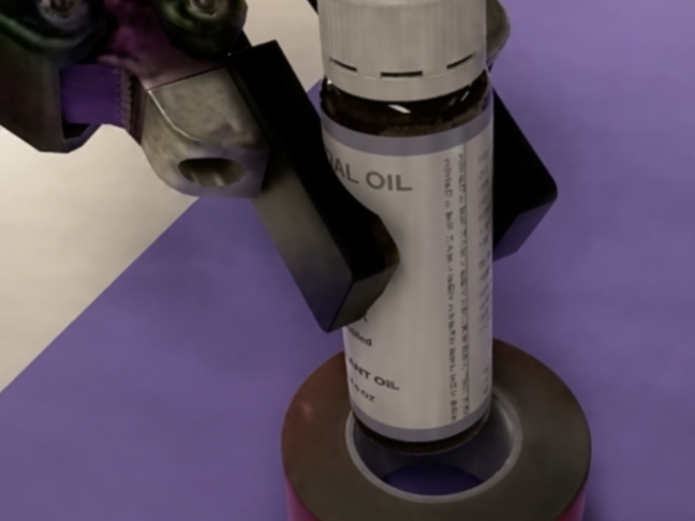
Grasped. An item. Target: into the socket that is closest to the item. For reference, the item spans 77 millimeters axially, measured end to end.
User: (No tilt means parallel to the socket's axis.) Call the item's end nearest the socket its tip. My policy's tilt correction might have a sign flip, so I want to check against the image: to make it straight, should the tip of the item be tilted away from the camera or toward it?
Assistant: The tip should be tilted away from the camera.
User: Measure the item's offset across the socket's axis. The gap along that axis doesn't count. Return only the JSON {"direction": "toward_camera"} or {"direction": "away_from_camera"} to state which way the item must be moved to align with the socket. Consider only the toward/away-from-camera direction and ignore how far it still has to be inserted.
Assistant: {"direction": "toward_camera"}
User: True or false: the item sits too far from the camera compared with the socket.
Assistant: True
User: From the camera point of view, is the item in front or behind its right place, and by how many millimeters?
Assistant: Behind, 2.7 mm
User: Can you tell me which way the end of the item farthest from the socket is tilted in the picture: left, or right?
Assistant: Left
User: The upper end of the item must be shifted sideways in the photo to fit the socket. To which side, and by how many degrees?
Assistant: Right, 2°
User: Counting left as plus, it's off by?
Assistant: 1.9 mm
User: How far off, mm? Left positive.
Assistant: 1.9 mm
